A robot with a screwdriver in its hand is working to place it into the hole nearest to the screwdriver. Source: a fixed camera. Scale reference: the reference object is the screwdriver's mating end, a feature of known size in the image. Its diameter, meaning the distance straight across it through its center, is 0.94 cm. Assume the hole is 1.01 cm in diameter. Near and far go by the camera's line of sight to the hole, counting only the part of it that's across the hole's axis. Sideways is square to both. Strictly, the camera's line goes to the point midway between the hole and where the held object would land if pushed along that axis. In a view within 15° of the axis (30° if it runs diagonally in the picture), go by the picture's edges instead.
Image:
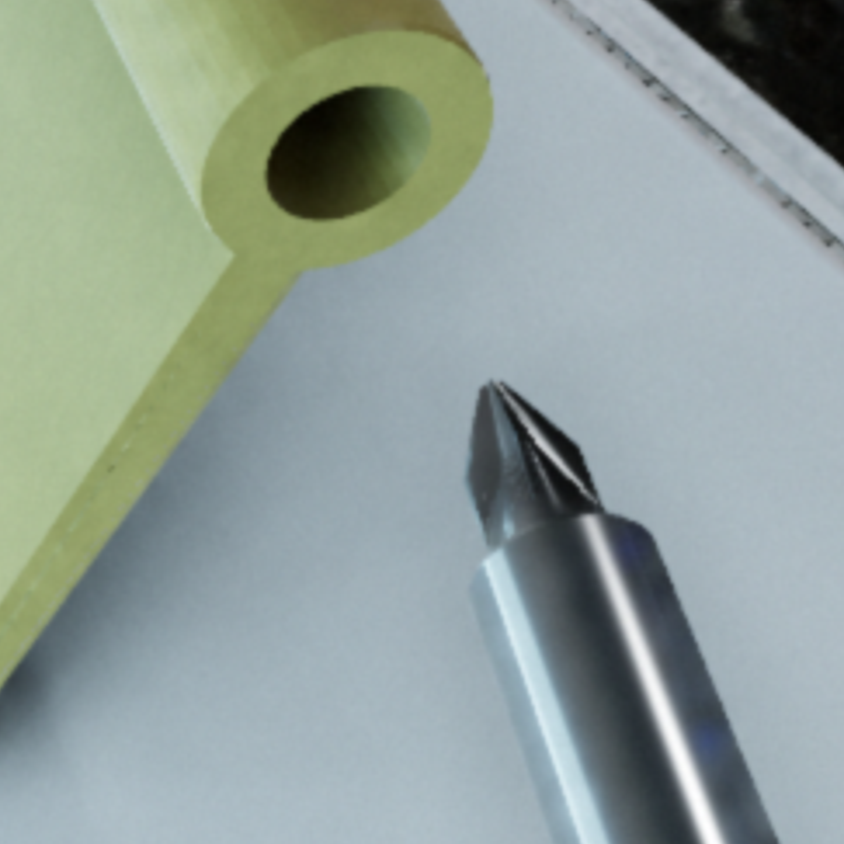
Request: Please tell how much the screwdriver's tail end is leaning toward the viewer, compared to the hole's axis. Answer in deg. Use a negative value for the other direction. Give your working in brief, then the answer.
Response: If it were straight, the screwdriver would be seen about 54° from end-on
It's seen about 55° from end-on
Its tail end leans 55 - 54 = 1° away from the viewer, so its leading end points toward the viewer
Answer: -1

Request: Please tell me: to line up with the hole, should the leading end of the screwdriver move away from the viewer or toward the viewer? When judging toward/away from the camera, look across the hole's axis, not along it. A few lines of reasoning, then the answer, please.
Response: Leading end at (491, 384), hole at (348, 154)
Gap along the axis ≈ 19.1 mm
Pushed straight in, it lands at (351, 142)
Its miss has a component of 8.6 px toward the viewer
Scale that way ≈ 11.86 px/mm
Offset = 8.6 / 11.86 = 0.7 mm
Answer: Away

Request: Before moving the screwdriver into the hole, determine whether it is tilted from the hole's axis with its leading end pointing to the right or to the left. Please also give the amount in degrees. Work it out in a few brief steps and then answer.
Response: Leading end at (491, 384)
20 mm back along its center line: (620, 728)
If it were straight, that would be at (672, 700)
The difference has a component of 59.4 px to the left
At about 22.0 px/mm, that's 59.4 / 22.0 = 2.7 mm
Its tail end leans asin(2.7 / 20) = 8° that way, so its leading end points to the right
Answer: Right, 8°

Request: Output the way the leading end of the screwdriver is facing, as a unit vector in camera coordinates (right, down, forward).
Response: [-0.21, -0.68, 0.70]

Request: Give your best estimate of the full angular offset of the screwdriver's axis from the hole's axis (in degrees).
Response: 8°
